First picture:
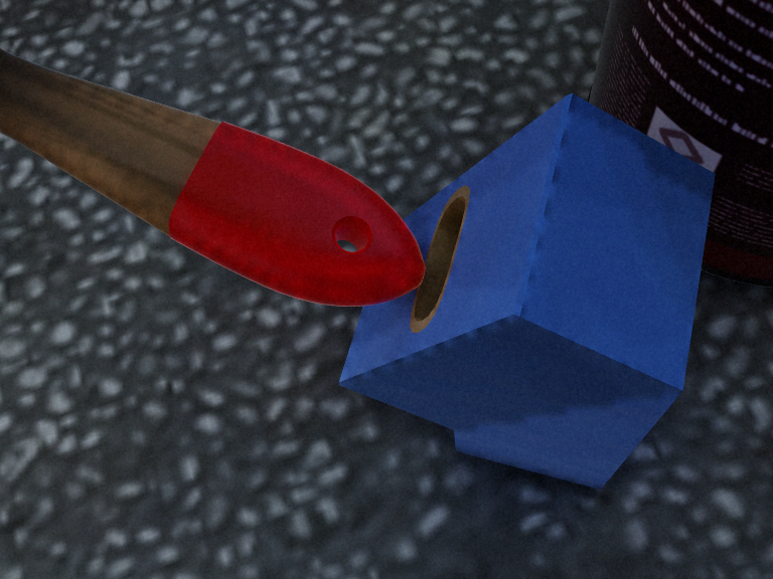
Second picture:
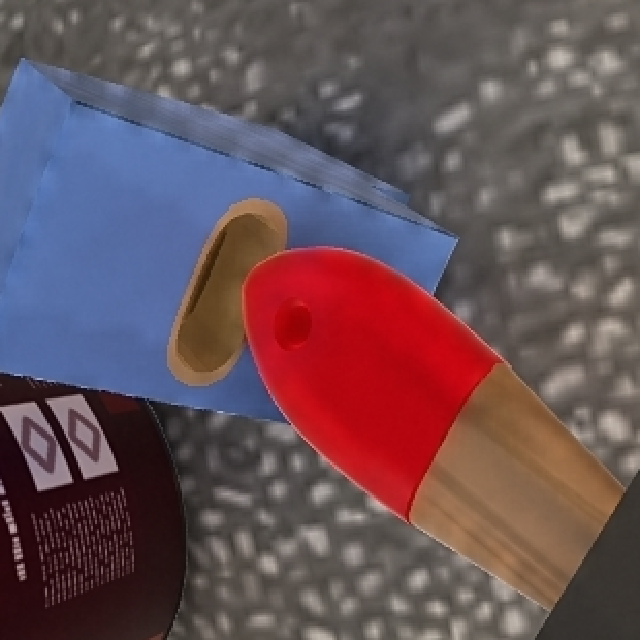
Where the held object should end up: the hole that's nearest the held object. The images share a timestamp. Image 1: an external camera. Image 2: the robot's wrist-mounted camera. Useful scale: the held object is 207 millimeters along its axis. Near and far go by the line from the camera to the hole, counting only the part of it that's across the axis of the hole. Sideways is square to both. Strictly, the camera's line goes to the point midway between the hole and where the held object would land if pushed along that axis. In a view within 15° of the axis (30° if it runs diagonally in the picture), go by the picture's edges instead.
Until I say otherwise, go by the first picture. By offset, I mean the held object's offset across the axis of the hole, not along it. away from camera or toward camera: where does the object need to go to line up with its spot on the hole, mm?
toward camera, 1.5 mm
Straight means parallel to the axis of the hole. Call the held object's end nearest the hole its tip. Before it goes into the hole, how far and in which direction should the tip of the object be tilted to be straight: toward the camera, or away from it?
12° away from the camera
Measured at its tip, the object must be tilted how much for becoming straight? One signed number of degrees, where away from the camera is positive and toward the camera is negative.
+12°
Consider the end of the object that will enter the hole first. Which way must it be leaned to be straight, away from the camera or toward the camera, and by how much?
Away from the camera, 12°
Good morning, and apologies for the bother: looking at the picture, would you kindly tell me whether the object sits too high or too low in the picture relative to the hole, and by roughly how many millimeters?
Too low, by 5.3 mm
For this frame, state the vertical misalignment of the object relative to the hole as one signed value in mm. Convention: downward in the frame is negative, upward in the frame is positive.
-5.3 mm
